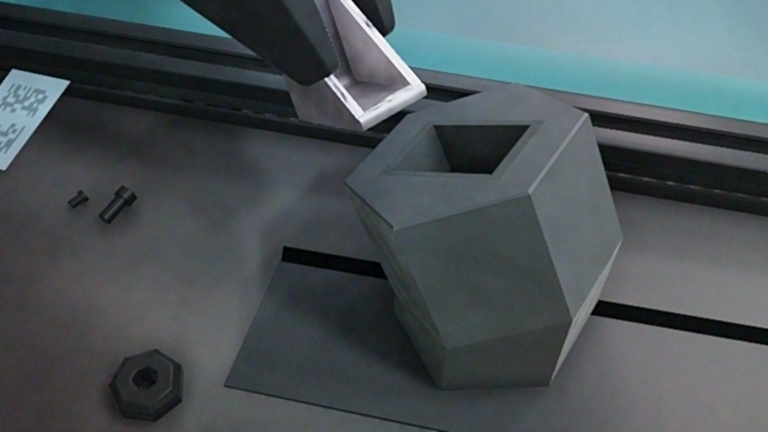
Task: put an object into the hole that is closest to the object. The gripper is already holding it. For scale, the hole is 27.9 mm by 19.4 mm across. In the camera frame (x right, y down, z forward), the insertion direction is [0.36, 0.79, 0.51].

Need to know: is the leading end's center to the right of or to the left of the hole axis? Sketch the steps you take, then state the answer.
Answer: Leading end at x=361, y=108, hole at x=460, y=148
Gap along the axis ≈ 15.7 mm
Pushed straight in, it lands at x=385, y=163
Its miss has a component of 75.2 px left
Scale that way ≈ 4.25 px/mm
Offset = 75.2 / 4.25 = 17.7 mm
So: Left
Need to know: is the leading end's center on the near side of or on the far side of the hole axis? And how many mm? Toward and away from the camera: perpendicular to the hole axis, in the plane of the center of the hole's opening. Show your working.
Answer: Leading end at x=361, y=108, hole at x=460, y=148
Gap along the axis ≈ 15.7 mm
Pushed straight in, it lands at x=385, y=163
Its miss has a component of 13.6 px to the far side
Scale that way ≈ 1.98 px/mm
Offset = 13.6 / 1.98 = 6.9 mm
So: Far side, 6.9 mm
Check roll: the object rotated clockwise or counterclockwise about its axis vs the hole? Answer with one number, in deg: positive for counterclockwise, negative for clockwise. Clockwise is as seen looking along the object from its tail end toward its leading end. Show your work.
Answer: Across its leading end, its midline runs from x=330, y=125 to x=391, y=91
Matched to the hole, that would run from x=337, y=126 to x=384, y=91
So it's rolled about 15° clockwise
So: -15
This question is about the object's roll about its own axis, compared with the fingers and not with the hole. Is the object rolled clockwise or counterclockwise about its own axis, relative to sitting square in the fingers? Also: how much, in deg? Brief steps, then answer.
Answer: Across its leading end, its midline runs from x=330, y=125 to x=391, y=91
Square in the fingers, that would run from x=338, y=126 to x=383, y=91
So it's rolled about 17° clockwise
So: Clockwise, 17 deg
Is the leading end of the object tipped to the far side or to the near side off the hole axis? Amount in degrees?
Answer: Near side, 6 deg
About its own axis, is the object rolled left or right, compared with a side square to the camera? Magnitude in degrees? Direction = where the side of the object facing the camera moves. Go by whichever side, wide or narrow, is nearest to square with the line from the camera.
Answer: Right, 31 deg
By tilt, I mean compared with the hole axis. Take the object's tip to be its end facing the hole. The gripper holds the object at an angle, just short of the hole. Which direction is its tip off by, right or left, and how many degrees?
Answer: Left, 5 degrees
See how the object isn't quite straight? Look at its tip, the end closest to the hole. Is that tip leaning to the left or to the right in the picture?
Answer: Left
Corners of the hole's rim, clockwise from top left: x=433, y=125, x=531, y=124, x=491, y=174, x=391, y=170
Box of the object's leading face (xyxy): [299, 87, 427, 132]
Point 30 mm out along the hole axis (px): x=416, y=32
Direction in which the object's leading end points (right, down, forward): [0.29, 0.86, 0.42]
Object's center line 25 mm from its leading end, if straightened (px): x=318, y=10
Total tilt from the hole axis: 7 deg
